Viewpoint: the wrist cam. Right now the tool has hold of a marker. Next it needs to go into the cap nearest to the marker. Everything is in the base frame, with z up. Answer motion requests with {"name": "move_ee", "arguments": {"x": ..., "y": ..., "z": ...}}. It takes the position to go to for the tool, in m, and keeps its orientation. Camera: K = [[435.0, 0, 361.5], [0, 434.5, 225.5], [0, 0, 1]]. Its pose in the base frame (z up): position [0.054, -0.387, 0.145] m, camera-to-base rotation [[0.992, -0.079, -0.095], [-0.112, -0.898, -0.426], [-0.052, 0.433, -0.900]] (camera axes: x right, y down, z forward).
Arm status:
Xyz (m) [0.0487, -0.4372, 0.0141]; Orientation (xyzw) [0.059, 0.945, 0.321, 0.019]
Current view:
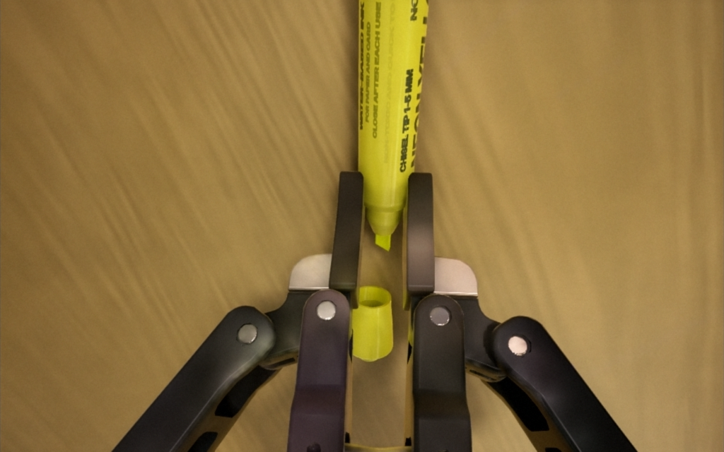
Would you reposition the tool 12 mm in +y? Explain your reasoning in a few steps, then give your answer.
Now at [0.0487, -0.4372, 0.0141]
Move by [0.0000, 0.0120, 0.0000]
x: 0.0487 + 0.0000 = 0.0487
y: -0.4372 + 0.0120 = -0.4252
z: 0.0141 + 0.0000 = 0.0141
So: {"name": "move_ee", "arguments": {"x": 0.0487, "y": -0.4252, "z": 0.0141}}
